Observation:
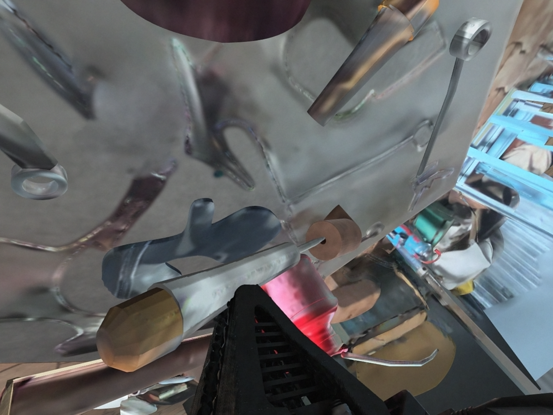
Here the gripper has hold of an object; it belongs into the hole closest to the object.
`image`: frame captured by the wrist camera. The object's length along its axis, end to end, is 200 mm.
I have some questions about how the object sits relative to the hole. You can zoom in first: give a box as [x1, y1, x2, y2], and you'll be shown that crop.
[290, 190, 390, 290]
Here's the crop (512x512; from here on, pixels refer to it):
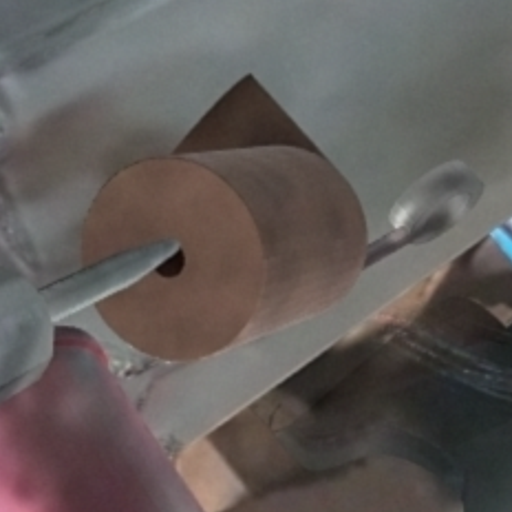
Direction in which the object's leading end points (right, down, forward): [0.53, -0.07, 0.85]
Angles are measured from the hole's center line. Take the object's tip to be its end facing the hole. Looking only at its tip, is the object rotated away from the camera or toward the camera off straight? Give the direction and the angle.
Away from the camera, 4°
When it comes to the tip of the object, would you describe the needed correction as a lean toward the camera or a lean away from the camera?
Toward
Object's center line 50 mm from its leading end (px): [61, 298]
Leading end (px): [173, 244]
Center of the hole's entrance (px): [167, 259]
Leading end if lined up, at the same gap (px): [163, 260]
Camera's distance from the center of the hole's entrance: 26.4 cm
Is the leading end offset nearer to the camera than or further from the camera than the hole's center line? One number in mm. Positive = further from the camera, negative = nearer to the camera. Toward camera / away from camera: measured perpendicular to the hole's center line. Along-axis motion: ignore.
-2.9
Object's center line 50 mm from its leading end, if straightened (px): [36, 274]
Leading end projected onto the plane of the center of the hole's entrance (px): [177, 244]
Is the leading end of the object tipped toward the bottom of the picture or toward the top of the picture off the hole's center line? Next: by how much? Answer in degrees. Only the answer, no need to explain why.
Up, 5°
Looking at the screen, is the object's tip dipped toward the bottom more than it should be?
No
